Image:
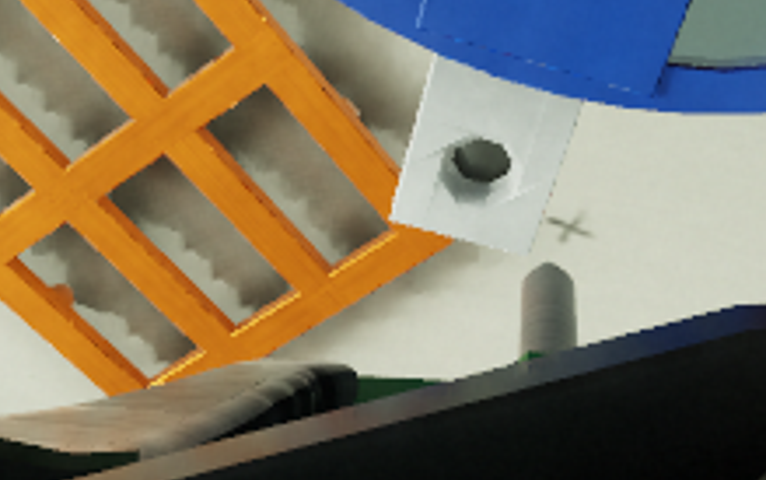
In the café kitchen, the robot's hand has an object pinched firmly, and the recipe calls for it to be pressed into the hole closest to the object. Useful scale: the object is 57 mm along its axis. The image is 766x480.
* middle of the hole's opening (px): (481, 171)
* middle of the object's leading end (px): (548, 268)
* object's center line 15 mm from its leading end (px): (548, 336)
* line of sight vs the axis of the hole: 28°
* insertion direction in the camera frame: [0.00, -0.55, 0.83]
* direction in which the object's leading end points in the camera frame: [0.00, -0.48, 0.88]
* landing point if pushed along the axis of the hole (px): (548, 212)
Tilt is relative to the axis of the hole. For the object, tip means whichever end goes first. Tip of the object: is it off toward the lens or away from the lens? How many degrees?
Away from the lens, 5°
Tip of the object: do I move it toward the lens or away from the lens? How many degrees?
Toward the lens, 5°
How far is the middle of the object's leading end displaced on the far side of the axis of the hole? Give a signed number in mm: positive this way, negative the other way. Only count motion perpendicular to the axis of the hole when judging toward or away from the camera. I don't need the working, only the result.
5.2
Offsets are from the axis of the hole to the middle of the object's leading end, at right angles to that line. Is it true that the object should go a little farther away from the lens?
No
